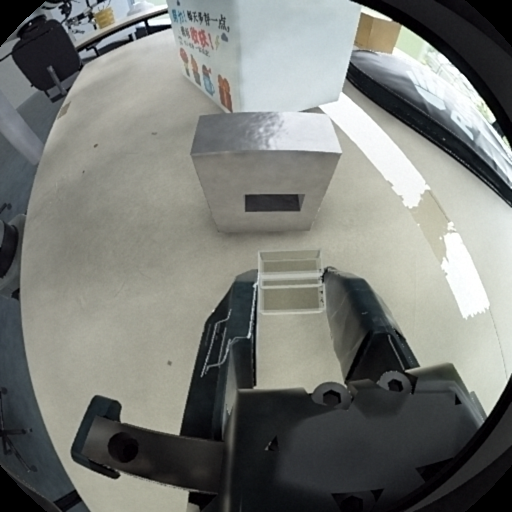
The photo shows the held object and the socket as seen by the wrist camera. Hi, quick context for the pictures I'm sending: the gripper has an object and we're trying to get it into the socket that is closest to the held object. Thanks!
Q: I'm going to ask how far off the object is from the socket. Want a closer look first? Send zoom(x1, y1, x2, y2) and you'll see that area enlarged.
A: zoom(200, 130, 380, 310)
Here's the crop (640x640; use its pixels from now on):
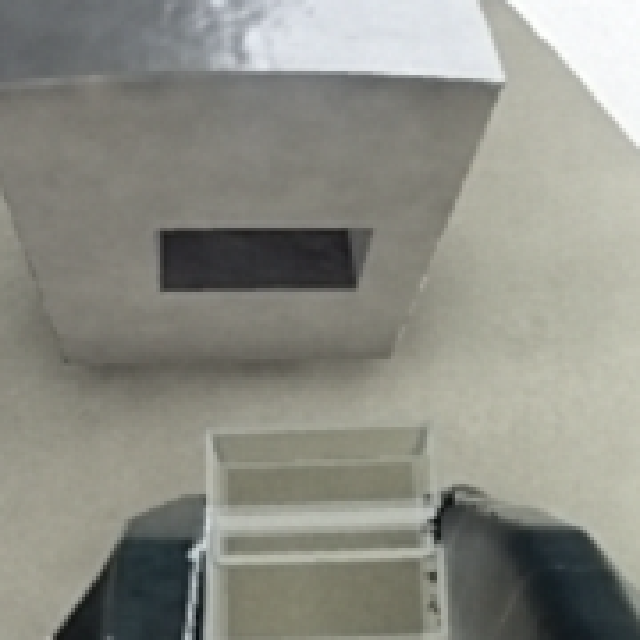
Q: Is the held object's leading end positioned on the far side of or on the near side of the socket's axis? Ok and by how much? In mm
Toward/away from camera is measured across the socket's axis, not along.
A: 4.1 mm to the far side
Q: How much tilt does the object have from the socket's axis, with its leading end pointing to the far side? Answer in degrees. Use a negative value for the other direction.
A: -1
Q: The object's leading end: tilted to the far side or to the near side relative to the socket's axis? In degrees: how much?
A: 1° to the near side
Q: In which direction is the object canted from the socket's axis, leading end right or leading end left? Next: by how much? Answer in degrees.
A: 1° right
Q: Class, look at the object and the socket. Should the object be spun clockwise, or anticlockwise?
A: clockwise
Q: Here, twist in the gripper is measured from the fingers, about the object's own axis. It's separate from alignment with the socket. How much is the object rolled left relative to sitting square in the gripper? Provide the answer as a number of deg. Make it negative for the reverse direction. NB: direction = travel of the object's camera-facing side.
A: 7
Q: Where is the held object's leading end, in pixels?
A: (319, 442)
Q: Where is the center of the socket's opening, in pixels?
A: (261, 260)
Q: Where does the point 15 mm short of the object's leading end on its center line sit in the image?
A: (324, 551)
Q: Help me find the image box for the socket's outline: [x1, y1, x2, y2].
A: [152, 227, 374, 292]
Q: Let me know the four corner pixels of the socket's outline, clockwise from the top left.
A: (152, 229), (374, 227), (356, 289), (159, 292)
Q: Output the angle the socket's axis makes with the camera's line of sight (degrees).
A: 57
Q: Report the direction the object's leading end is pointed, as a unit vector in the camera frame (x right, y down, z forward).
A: [0.00, -0.95, 0.32]
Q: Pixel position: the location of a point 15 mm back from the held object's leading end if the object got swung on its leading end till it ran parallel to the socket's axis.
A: (326, 551)
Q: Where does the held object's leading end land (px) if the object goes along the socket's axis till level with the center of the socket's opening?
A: (305, 272)
